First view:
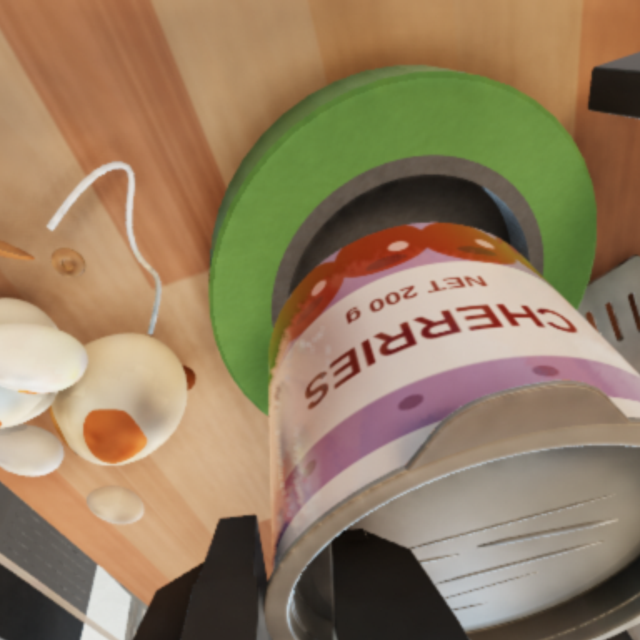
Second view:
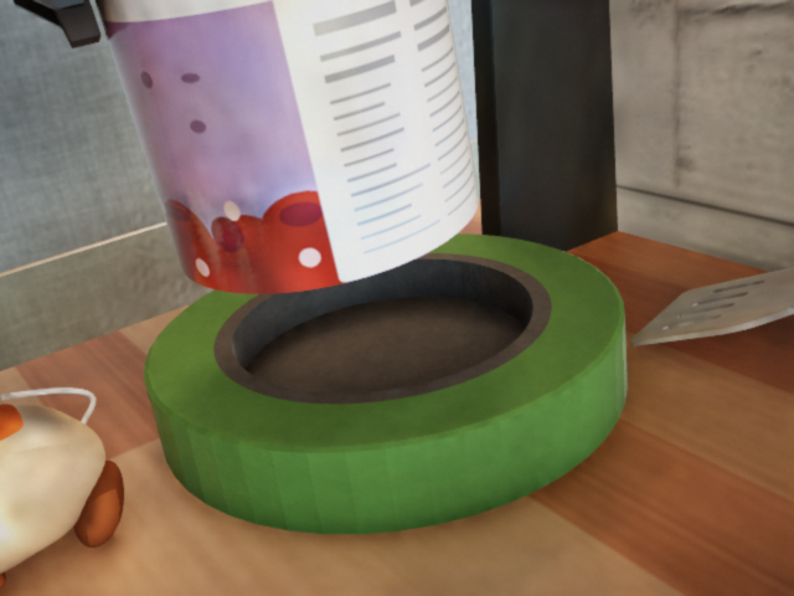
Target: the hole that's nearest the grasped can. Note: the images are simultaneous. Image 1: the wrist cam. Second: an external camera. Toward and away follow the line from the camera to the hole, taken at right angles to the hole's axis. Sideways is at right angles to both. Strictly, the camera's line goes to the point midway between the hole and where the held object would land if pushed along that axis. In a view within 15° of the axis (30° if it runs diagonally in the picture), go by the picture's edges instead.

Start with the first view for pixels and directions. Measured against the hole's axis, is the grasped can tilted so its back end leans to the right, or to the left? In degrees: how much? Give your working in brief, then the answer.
Leading end at (409, 361)
50 mm back along its center line: (490, 565)
If it were straight, that would be at (516, 556)
The difference has a component of 27.6 px to the left
At about 7.05 px/mm, that's 27.6 / 7.05 = 3.9 mm
Its back end leans asin(3.9 / 50) = 4° that way, so its leading end points to the right
Answer: 4 degrees left
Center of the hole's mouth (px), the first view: (411, 308)
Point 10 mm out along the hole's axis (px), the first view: (423, 327)
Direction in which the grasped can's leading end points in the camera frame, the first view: [-0.12, -0.65, 0.75]
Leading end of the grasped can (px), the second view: (328, 222)
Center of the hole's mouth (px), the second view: (381, 316)
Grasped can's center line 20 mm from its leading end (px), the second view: (306, 129)
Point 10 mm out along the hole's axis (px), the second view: (375, 274)
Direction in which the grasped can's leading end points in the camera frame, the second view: [0.19, 0.88, 0.44]
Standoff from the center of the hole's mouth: 23.9 mm
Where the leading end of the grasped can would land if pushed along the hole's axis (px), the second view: (346, 326)
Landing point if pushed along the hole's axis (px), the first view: (381, 311)

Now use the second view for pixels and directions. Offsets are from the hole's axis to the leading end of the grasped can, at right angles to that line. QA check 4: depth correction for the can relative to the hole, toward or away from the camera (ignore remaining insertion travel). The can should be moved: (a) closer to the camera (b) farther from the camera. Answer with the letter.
b

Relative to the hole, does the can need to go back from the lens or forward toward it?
Back from the lens, 2.2 mm.

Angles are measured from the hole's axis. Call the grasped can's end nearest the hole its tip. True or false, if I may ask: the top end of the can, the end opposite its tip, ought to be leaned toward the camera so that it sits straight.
False

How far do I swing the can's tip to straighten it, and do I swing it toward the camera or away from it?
3°, toward the camera
